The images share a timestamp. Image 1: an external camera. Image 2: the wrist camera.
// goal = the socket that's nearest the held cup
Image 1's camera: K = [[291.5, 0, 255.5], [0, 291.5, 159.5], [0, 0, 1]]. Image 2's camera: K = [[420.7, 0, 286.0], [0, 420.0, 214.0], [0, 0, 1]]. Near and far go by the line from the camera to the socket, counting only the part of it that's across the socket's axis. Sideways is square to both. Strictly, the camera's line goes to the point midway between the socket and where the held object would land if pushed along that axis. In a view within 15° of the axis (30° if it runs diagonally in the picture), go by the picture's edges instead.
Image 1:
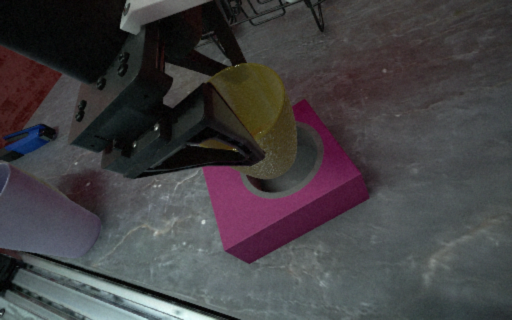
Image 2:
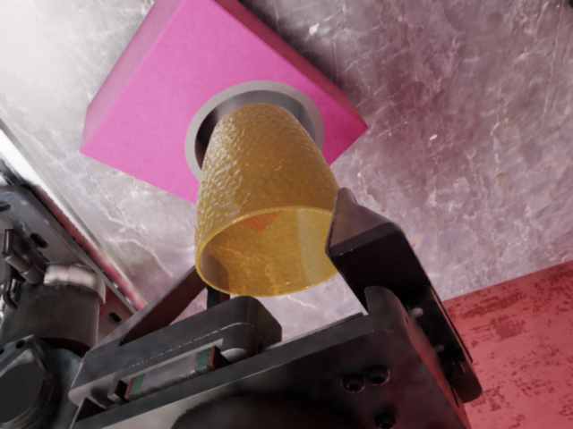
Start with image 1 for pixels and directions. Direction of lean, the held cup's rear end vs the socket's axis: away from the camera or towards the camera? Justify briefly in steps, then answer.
Leading end at [270, 154]
50 mm back along its center line: [249, 126]
If it were straight, that would be at [244, 121]
The difference has a component of 6.5 px towards the camera
At about 0.86 px/mm, that's 6.5 / 0.86 = 7.6 mm
Its rear end leans asin(7.6 / 50) = 9° that way, so its leading end points away from the camera
Final answer: towards
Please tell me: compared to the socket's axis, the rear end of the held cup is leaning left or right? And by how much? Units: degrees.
1° right
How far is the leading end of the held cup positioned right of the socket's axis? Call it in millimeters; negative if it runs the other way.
-5.0
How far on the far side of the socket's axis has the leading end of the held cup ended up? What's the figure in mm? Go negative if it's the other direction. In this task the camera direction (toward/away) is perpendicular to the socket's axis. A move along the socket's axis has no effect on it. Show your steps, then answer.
Image 1: leading end at [270, 154], socket at [279, 157]
Image 2: leading end at [256, 138], socket at [257, 146]
Let g be the gap along the axis, d the offset away from image 1's camera, and s the offset to the right in image 1
s ≈ -5.0 mm
In image 1 it looks 7.1 mm out along the axis: 0.63 g + 0.77 d + 0.01 s = 7.1
In image 2 it looks -4.3 mm out along the axis: 0.59 g - 0.54 d + 0.6 s = -4.3
Solving: g = 3.6 mm, d = 6.3 mm
Final answer: +6.3
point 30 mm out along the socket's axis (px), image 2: [268, 179]
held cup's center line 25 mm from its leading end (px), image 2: [262, 170]
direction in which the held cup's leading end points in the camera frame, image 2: [-0.16, -0.78, 0.60]
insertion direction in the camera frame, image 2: [-0.24, -0.68, 0.69]
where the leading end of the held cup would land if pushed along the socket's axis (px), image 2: [255, 134]
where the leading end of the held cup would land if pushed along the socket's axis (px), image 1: [271, 156]
